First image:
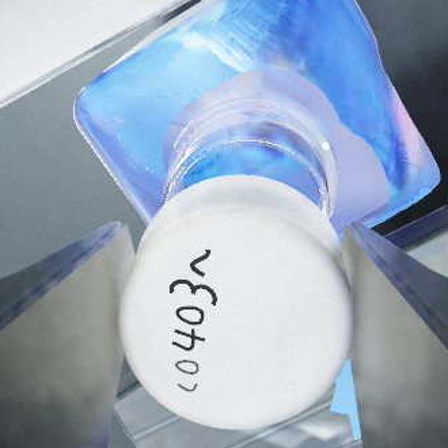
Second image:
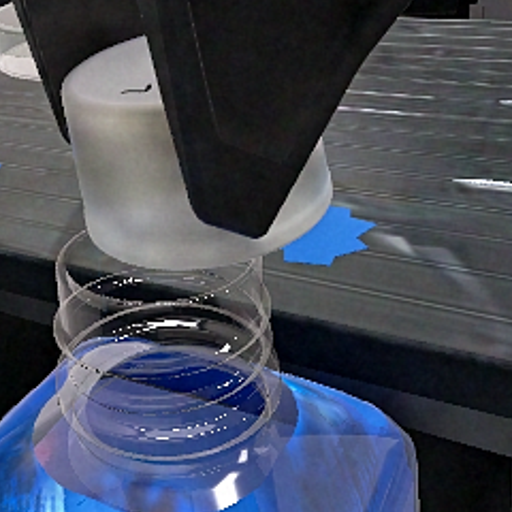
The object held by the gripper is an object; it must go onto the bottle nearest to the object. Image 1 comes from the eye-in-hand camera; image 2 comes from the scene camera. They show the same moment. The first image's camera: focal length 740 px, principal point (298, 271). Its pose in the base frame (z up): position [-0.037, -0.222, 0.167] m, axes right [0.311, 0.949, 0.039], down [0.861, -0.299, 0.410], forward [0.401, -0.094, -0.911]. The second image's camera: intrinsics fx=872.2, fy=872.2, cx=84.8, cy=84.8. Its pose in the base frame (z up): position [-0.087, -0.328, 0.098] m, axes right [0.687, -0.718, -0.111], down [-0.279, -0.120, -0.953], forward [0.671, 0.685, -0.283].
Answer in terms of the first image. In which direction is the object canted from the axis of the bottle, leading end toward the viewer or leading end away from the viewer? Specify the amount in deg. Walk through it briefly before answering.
If it were straight, the object would be seen about 25° from end-on
It's seen about 18° from end-on
Its rear end leans 25 - 18 = 7° toward the viewer, so its leading end points away from the viewer
So: 7° away
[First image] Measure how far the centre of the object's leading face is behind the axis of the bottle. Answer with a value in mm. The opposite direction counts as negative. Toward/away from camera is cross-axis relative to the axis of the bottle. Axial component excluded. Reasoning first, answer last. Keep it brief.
The first image: leading end at (241, 277), bottle at (245, 219)
The second image: leading end at (206, 203), bottle at (156, 251)
Let g be the gap along the axis, d the offset away from the first image's camera, and s the offset to the right in the first image
s ≈ 0.1 mm
In the first image it looks 11.4 mm out along the axis: 0.35 g + 0.94 d = 11.4
In the second image it looks 7.3 mm out along the axis: 0.89 g + 0.19 d + 0.42 s = 7.3
Solving: g = 6.0 mm, d = 9.9 mm
So: 9.9
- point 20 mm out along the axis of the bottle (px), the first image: (242, 259)
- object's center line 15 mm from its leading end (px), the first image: (239, 304)
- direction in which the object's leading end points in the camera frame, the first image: [-0.05, -0.30, 0.95]
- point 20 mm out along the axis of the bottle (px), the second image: (145, 137)
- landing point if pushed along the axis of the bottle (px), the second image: (209, 235)
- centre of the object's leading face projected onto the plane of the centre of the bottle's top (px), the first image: (242, 265)
